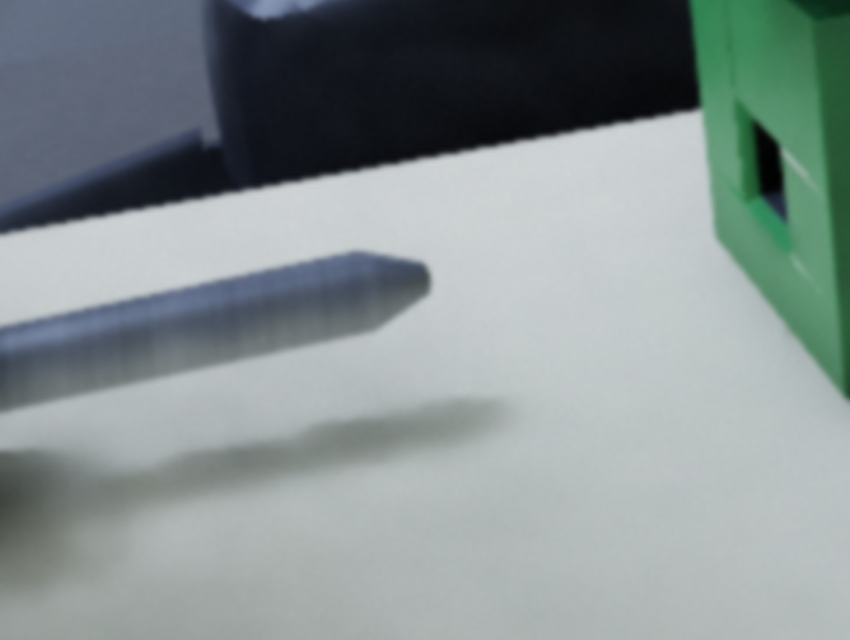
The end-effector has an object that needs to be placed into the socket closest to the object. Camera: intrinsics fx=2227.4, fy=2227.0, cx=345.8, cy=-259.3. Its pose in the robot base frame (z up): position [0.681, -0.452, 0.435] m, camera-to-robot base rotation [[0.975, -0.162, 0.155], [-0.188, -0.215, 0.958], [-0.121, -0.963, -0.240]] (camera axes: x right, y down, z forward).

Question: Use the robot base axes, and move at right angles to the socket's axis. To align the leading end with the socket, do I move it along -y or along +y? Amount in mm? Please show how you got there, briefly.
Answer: Move down in the image ≈ -1.5 mm, along [0.02, -0.47, -0.88]
Move farther from the camera ≈ 0.1 mm, along [0.01, 0.88, -0.47]
y: -1.5 × -0.47 + 0.1 × 0.88 = 0.8 mm
=> 0.8 mm +y

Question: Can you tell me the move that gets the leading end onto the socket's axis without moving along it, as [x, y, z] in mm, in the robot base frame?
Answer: [0.0, 0.8, 1.3]

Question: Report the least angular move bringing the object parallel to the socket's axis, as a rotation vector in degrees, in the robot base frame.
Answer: [0, 0, 0]

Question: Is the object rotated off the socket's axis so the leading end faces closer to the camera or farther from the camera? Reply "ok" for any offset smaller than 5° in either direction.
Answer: ok

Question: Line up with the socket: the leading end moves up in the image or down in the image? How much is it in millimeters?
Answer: 1.5 mm up
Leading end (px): (429, 277)
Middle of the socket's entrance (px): (766, 175)
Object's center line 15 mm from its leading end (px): (190, 329)
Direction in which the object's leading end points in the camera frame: [0.97, -0.17, 0.14]
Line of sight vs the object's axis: 82°
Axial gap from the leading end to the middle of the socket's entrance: 22.4 mm
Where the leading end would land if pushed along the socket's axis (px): (773, 199)
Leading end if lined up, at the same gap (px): (423, 252)
